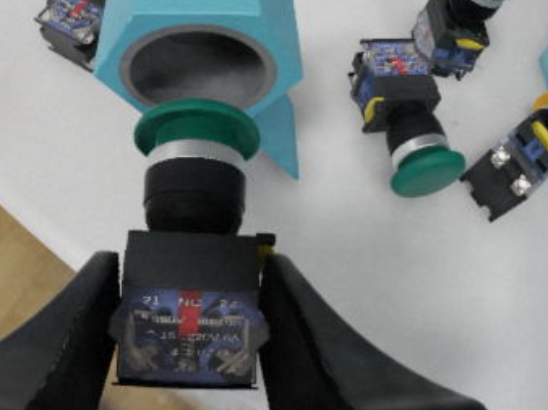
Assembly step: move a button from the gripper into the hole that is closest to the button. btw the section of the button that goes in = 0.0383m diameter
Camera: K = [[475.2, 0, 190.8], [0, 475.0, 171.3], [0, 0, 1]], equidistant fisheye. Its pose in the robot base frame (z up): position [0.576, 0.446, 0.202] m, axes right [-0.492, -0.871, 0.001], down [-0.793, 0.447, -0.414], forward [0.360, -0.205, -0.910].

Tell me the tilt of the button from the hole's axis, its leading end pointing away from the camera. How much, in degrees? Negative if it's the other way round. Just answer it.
1
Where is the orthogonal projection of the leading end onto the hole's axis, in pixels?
(196, 120)
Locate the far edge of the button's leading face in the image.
(196, 153)
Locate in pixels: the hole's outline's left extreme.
(129, 75)
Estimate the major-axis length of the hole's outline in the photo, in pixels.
138 px
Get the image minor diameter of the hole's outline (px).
81 px
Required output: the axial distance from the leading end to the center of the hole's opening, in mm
16.3 mm
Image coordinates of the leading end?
(197, 126)
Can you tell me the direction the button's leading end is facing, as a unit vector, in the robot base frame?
[0.85, -0.53, -0.02]
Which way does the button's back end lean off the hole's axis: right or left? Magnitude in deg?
Left, 1°
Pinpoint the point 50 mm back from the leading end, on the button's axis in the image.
(189, 290)
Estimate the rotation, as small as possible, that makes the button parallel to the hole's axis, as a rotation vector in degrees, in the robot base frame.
[-1, -1, 1]
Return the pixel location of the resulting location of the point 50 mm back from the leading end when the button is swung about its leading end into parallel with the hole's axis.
(193, 291)
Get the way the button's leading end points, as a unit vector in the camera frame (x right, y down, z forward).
[0.05, -0.90, 0.43]
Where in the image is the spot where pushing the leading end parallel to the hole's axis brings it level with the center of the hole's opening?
(198, 83)
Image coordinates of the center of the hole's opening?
(197, 76)
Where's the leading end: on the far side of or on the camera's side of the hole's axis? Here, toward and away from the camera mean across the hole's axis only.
Far side
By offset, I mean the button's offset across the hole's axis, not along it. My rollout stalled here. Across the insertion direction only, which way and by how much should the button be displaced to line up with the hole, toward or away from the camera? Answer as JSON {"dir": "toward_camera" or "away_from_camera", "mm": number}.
{"dir": "toward_camera", "mm": 3.4}
